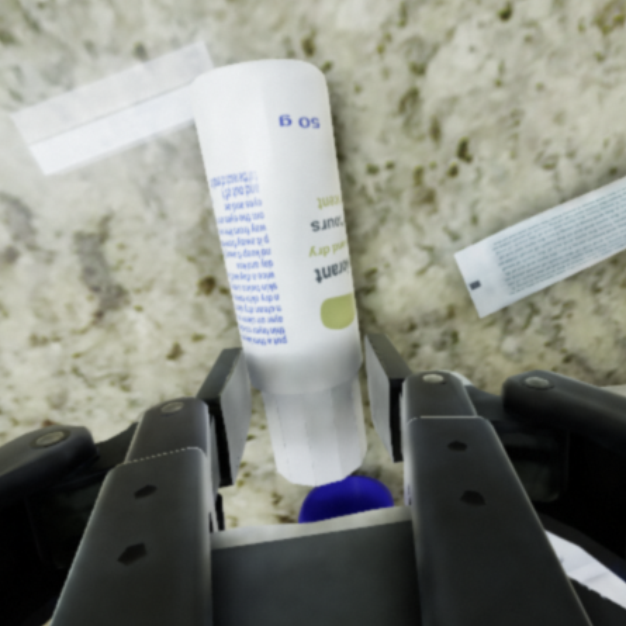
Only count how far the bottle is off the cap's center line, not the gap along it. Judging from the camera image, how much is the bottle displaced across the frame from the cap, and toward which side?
5.1 mm toward the left
